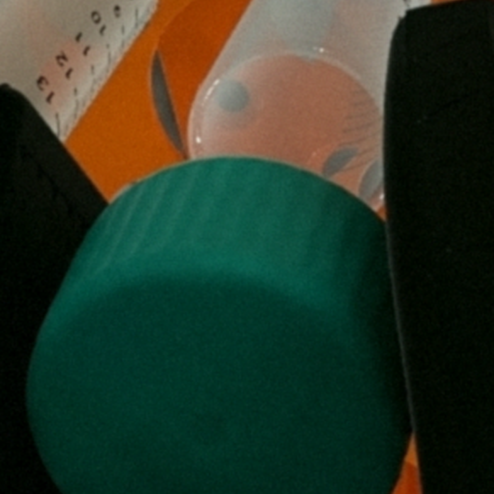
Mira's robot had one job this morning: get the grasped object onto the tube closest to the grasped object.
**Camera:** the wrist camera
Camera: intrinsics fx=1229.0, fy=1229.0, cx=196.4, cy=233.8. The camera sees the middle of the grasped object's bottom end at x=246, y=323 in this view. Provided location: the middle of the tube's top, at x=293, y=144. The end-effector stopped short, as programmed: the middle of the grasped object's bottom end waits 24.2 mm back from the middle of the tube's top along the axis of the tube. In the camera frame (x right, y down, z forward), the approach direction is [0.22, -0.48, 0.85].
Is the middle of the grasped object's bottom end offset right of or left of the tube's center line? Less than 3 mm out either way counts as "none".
none
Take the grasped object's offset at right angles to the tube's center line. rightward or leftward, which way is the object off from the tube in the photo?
rightward
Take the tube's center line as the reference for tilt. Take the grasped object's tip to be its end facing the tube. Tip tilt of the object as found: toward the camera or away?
As found, the tip is tilted 4° away from the camera.
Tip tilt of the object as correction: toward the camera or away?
As correction, the tip should be tilted 4° toward the camera.
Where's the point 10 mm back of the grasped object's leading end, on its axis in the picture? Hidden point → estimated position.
x=212, y=418
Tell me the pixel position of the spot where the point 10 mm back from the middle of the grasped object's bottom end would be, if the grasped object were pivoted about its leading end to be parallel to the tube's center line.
x=211, y=428
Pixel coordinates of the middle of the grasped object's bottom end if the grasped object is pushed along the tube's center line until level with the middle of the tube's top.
x=305, y=148
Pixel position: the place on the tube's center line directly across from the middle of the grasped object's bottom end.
x=231, y=318
